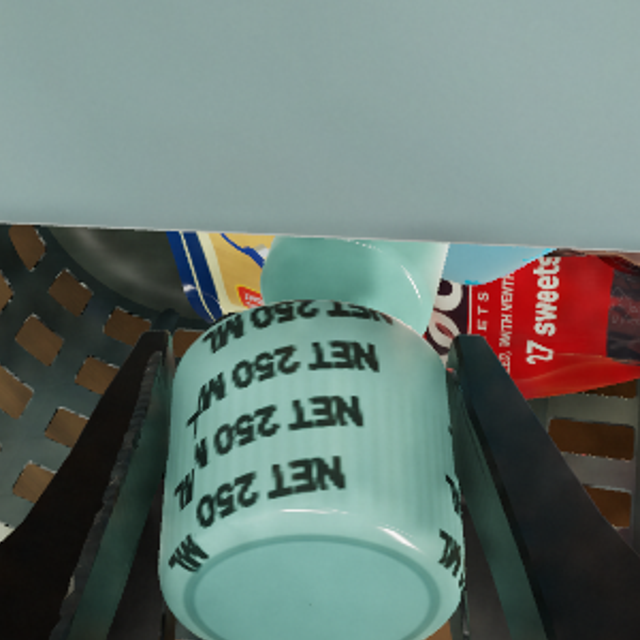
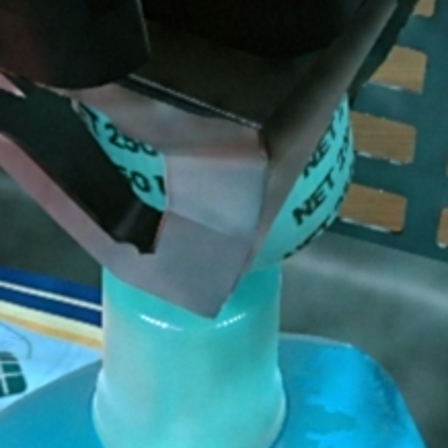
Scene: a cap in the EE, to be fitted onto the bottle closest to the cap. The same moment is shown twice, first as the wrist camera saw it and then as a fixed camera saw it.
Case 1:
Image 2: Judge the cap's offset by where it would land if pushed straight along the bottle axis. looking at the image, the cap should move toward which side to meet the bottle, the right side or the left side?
the left side
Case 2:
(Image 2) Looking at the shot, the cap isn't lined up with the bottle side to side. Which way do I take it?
Left
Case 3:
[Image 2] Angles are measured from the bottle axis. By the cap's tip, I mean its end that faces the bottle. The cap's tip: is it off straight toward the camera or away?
Away, by 12°.
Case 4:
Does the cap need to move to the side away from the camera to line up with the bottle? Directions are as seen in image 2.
Yes
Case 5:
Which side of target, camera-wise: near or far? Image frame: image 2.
Near.
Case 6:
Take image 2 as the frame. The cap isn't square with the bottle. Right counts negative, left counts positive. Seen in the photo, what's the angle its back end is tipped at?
7°
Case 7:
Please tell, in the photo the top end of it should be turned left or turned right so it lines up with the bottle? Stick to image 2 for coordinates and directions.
right
